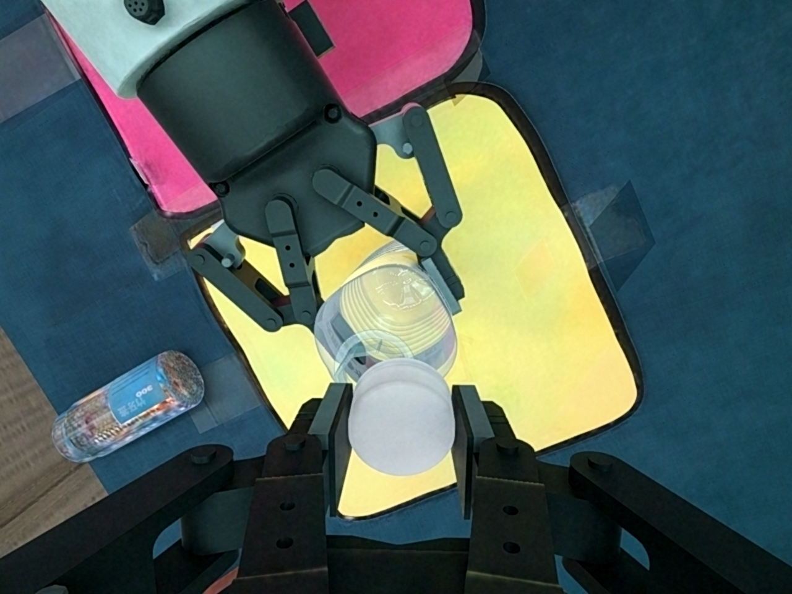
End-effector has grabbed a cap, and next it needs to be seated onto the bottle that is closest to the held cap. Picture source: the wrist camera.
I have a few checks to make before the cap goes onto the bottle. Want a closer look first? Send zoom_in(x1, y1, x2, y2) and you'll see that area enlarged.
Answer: zoom_in(280, 300, 510, 530)
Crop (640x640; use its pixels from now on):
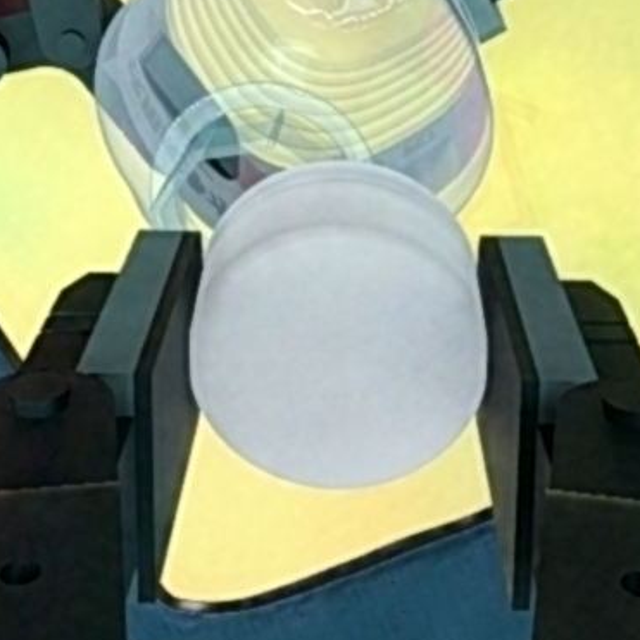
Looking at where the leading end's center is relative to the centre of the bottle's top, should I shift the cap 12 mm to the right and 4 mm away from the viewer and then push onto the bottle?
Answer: No. That move goes the wrong way. Swing the cap's tail end 4.9 deg to the left and 4.9 deg toward the viewer, pivoting on its leading end. Move the cap 12 mm to the left and 4 mm away from the viewer. Then slide it straight on.
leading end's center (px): (339, 285)
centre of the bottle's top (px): (250, 236)
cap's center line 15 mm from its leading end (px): (337, 357)
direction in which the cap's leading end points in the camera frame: [0.02, -0.31, 0.95]
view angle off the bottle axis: 23.2 deg
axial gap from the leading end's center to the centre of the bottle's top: 16 mm
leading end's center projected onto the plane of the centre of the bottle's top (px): (348, 233)
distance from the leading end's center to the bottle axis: 13 mm
